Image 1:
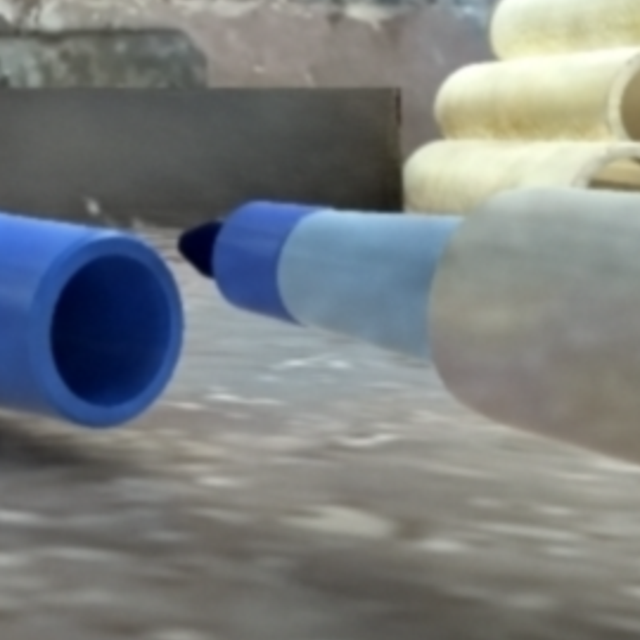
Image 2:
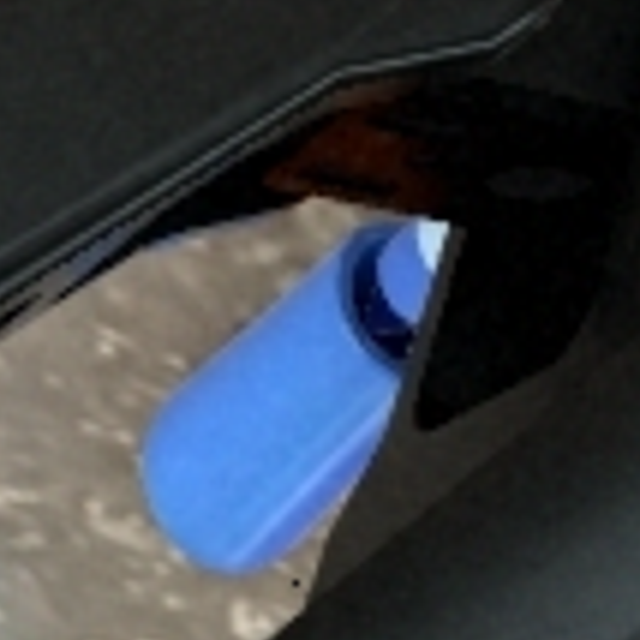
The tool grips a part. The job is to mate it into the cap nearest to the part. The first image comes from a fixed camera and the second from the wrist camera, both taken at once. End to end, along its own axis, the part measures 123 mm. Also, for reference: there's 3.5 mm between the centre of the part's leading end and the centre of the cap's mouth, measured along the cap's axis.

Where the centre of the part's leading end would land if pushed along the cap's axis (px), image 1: (152, 240)
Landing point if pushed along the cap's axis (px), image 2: (352, 344)
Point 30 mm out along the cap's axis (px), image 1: (461, 394)
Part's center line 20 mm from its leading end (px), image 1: (407, 284)
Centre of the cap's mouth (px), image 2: (408, 299)
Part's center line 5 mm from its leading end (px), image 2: (404, 295)
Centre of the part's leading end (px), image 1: (185, 243)

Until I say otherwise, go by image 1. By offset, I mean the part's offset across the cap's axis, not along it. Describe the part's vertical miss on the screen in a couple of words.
Too far up

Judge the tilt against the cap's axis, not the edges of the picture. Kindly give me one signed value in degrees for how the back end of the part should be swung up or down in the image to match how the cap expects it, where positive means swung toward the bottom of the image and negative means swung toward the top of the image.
-3°

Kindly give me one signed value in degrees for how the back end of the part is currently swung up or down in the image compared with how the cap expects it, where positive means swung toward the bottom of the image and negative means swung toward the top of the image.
+3°

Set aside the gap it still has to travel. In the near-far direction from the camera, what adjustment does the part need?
Move it nearer the camera.

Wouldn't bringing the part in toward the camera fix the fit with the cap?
Yes
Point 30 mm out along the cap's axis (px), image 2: (589, 125)
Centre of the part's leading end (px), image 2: (372, 325)
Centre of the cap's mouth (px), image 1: (111, 330)

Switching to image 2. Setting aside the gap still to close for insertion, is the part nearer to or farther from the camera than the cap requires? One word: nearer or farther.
nearer
